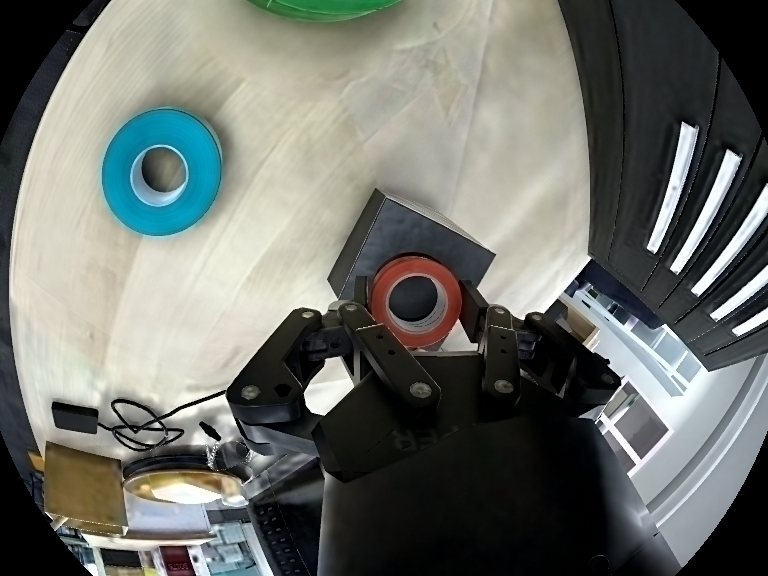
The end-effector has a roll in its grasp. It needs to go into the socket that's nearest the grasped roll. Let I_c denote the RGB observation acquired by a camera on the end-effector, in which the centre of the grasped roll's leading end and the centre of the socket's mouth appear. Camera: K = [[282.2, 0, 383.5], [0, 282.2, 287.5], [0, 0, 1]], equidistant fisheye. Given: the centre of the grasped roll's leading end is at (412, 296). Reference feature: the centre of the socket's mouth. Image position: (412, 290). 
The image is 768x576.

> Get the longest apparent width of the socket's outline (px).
79 px
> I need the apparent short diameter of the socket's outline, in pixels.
73 px
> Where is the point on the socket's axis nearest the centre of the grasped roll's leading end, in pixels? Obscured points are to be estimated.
(413, 298)
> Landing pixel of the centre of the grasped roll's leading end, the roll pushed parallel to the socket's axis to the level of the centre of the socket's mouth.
(410, 289)
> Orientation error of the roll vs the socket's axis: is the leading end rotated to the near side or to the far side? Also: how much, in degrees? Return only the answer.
far side, 9.4 degrees
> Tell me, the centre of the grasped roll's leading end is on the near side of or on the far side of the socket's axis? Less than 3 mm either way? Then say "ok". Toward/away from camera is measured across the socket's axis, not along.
ok
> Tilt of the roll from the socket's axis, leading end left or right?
left
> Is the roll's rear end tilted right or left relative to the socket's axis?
right
